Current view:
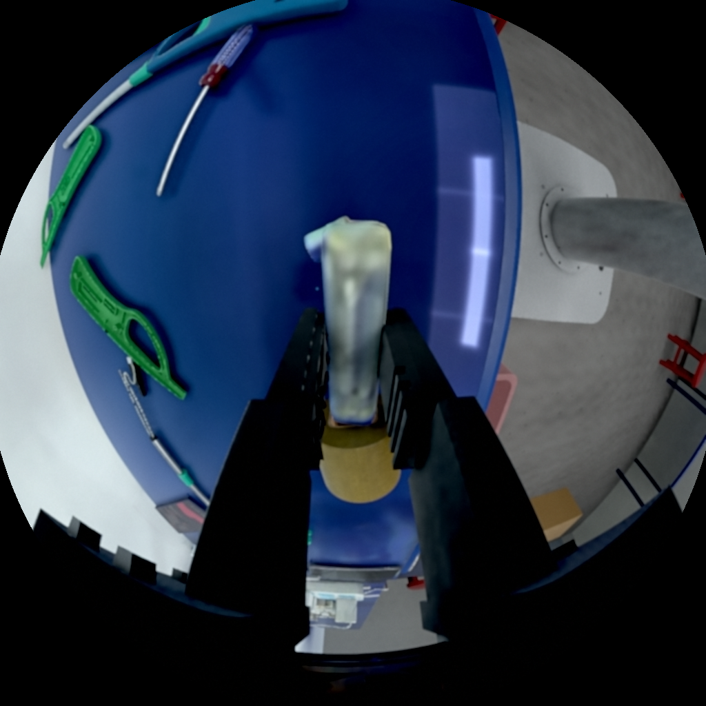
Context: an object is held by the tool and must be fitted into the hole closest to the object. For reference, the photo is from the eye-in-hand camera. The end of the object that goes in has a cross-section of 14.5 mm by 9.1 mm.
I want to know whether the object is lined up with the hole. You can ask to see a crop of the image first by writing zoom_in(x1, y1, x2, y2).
zoom_in(210, 250, 450, 490)
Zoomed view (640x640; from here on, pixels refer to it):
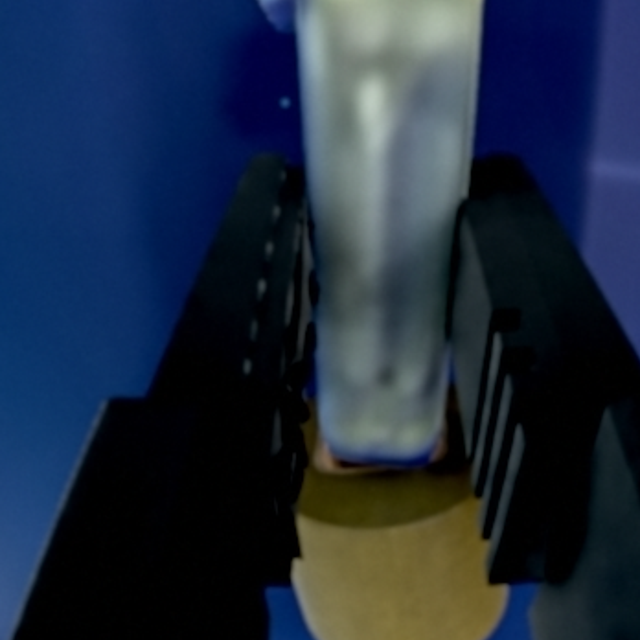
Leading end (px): (382, 444)
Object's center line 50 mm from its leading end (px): (386, 57)
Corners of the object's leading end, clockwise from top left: (338, 416), (434, 425), (429, 475), (326, 464)
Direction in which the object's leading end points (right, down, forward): [-0.01, 0.80, 0.59]
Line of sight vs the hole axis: 52°
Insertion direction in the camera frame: [0.12, 0.90, 0.41]
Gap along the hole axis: 1.4 mm
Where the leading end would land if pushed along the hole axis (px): (383, 453)
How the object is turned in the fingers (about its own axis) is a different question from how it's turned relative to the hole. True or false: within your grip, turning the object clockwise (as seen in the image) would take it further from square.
True
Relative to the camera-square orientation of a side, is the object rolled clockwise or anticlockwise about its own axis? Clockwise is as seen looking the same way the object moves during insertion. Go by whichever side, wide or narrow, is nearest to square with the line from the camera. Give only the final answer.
Clockwise
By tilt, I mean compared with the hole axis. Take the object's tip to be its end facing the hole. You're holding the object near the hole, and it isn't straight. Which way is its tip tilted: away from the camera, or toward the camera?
away
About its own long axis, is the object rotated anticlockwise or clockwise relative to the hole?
Clockwise
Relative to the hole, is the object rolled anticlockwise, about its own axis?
No
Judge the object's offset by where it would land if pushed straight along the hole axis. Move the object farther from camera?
Yes
